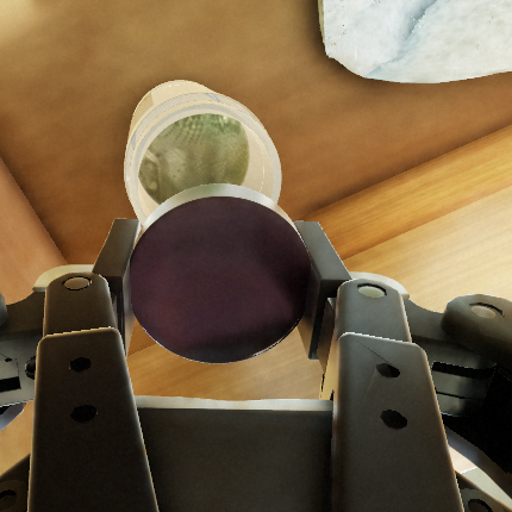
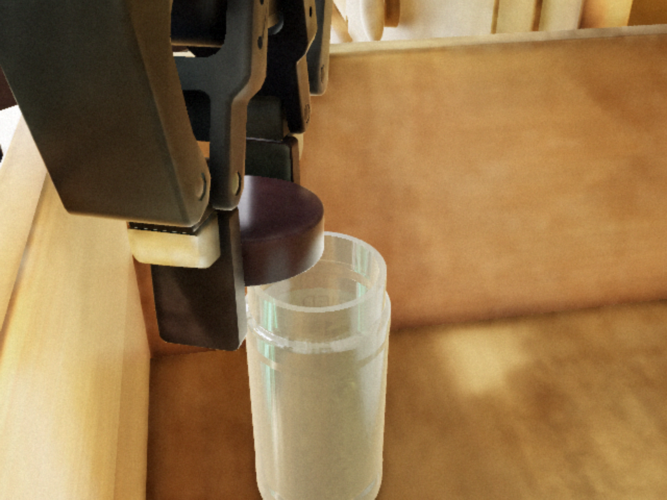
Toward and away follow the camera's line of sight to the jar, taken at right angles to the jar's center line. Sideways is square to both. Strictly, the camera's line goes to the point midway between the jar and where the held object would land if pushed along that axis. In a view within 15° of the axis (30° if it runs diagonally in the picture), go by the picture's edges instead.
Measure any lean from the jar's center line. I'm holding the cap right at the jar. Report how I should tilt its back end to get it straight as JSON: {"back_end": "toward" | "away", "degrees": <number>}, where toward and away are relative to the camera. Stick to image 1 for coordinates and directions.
{"back_end": "away", "degrees": 3}
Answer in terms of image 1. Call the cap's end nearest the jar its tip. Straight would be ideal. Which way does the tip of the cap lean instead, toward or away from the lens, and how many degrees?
Away from the lens, 3°
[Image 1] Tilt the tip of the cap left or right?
Left
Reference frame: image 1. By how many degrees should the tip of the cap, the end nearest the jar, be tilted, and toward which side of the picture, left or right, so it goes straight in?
6° to the left
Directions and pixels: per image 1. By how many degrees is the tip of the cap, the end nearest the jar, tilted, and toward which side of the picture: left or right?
6° to the right
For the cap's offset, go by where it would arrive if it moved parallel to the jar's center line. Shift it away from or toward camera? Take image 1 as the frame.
Toward
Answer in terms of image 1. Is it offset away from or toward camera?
Away
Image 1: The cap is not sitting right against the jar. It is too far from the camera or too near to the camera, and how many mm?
Too far from the camera, by 19 mm.
